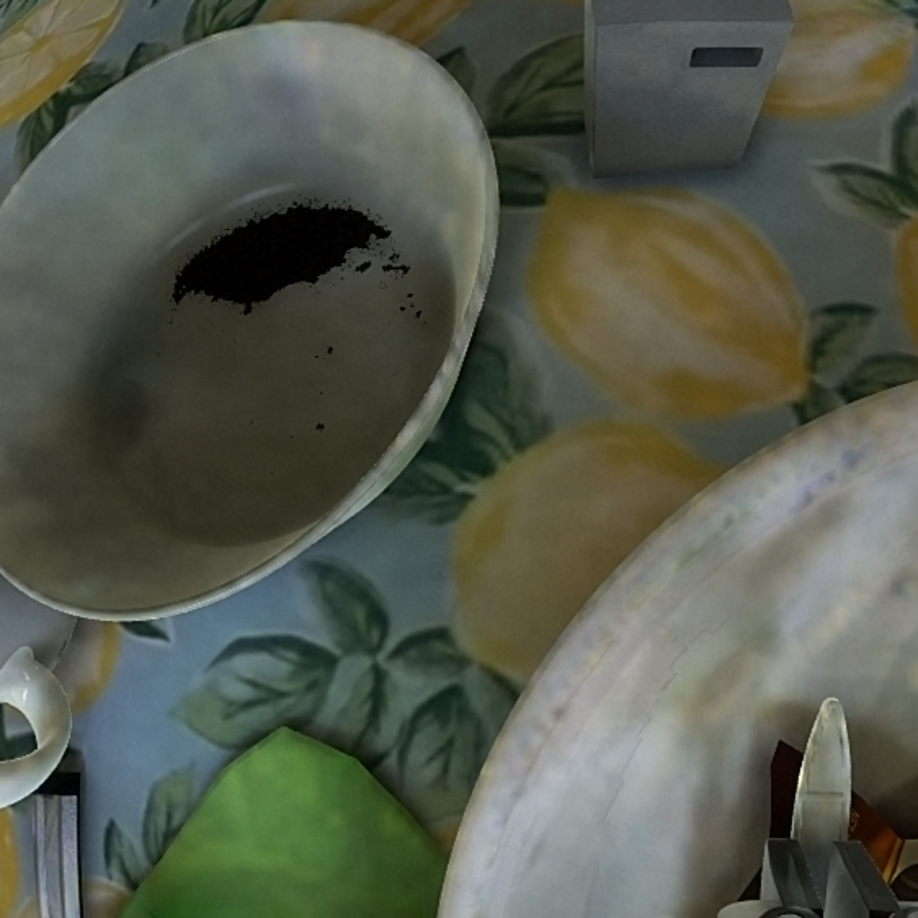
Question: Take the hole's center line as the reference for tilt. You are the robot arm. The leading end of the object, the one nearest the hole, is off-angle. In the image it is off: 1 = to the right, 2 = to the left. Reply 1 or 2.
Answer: 1
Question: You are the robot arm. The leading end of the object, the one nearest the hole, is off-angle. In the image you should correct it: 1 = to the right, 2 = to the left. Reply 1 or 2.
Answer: 2
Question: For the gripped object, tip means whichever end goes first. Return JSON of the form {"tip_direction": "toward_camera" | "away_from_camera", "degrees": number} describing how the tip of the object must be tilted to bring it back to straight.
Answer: {"tip_direction": "away_from_camera", "degrees": 2}
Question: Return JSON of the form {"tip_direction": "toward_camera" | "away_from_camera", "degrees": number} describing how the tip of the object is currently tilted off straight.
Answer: {"tip_direction": "toward_camera", "degrees": 2}
